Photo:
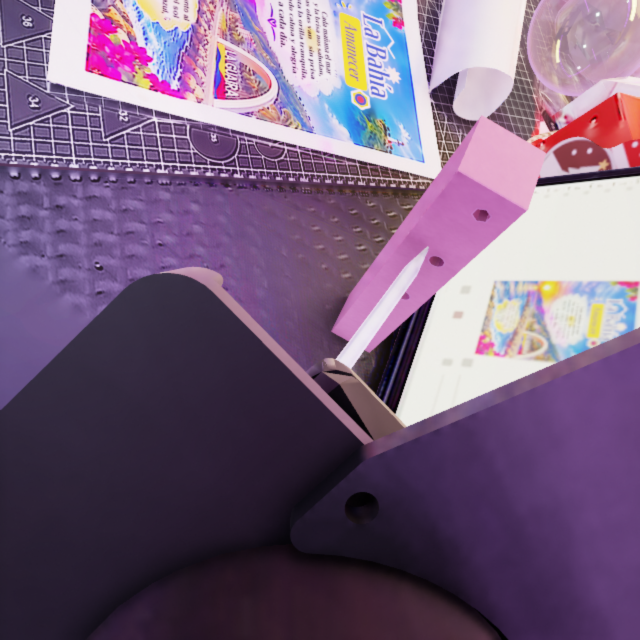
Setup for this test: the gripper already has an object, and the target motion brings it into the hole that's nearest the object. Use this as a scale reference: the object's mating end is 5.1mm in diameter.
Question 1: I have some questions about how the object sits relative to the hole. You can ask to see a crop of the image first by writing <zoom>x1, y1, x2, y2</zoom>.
<zoom>380, 220, 480, 320</zoom>
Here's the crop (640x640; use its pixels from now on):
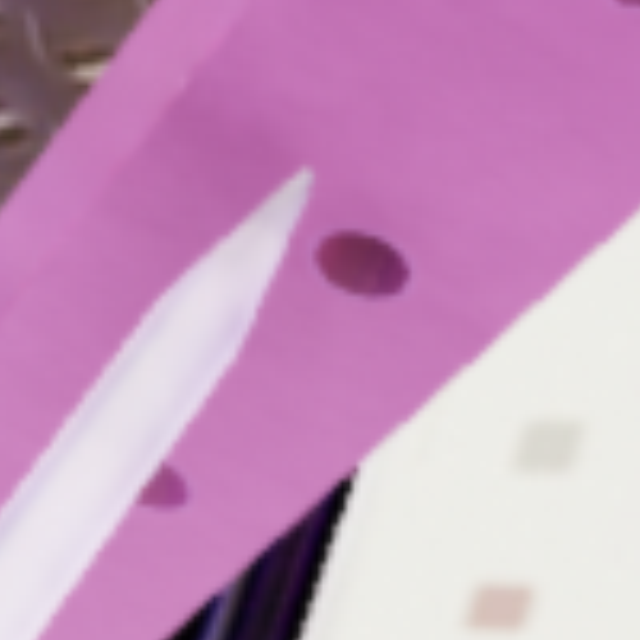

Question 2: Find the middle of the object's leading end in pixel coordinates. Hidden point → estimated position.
(307, 175)

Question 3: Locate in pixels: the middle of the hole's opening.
(361, 265)

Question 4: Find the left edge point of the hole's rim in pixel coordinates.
(315, 247)

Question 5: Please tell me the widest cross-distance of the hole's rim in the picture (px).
97

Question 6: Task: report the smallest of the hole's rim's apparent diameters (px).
61

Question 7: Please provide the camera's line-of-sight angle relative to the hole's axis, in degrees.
51

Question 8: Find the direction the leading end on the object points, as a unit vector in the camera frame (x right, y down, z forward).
[0.52, -0.62, 0.59]

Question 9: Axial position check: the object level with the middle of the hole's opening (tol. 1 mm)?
yes

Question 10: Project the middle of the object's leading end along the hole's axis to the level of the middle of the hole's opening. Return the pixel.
(310, 169)

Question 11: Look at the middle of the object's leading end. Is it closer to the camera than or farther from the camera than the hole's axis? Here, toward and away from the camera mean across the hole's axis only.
closer

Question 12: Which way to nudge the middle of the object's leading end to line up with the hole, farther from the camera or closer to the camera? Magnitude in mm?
8 mm farther

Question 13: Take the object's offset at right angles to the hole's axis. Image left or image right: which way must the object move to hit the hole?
Image right

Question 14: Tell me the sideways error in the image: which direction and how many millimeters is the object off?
Left, 6 mm

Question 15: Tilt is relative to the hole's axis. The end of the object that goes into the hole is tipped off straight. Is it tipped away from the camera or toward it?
away

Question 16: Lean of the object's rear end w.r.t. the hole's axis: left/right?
left

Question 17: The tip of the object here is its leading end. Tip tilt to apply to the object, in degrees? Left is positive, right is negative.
+8°
